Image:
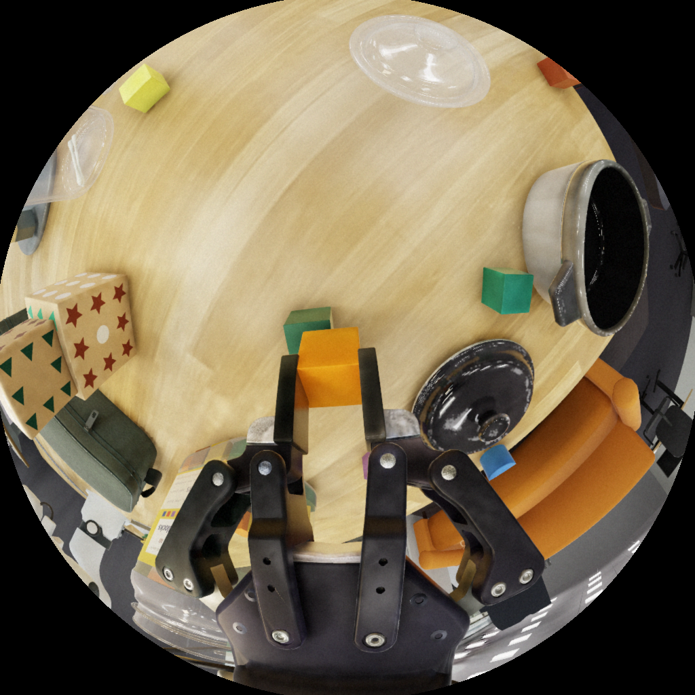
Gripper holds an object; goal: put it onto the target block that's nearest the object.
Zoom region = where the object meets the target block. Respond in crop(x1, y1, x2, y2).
crop(220, 220, 410, 410)
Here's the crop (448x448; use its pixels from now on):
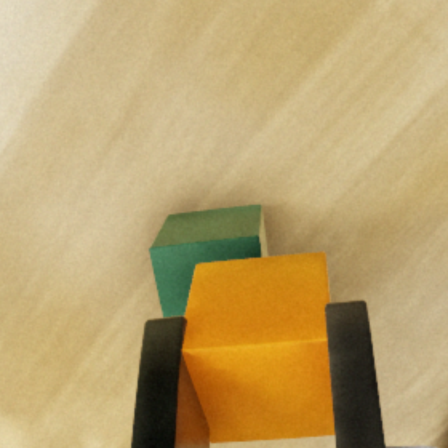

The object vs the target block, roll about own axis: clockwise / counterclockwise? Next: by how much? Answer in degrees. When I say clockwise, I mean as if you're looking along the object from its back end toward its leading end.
counterclockwise, 1°

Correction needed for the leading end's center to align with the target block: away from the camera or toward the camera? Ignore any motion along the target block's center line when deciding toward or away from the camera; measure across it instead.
away

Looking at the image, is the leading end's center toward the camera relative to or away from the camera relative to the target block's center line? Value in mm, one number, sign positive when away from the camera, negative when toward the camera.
-4.2

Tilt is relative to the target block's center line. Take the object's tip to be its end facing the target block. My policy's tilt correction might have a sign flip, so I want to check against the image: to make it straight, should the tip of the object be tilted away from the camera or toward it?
The tip should be tilted away from the camera.

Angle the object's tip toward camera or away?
away

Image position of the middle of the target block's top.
(211, 293)

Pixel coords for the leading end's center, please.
(268, 306)

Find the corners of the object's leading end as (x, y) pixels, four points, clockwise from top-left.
(195, 262), (325, 249), (334, 345), (219, 354)

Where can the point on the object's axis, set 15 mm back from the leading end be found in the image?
(266, 356)

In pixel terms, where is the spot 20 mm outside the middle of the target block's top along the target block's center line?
(201, 336)

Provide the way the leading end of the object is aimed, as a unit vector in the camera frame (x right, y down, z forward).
[-0.01, -0.64, 0.77]

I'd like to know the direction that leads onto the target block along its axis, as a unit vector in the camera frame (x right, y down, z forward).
[-0.04, -0.44, 0.89]

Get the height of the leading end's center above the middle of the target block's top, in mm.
11.1 mm

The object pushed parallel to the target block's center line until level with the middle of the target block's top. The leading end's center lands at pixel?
(269, 284)

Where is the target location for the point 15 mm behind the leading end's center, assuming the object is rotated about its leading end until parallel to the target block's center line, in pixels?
(267, 342)
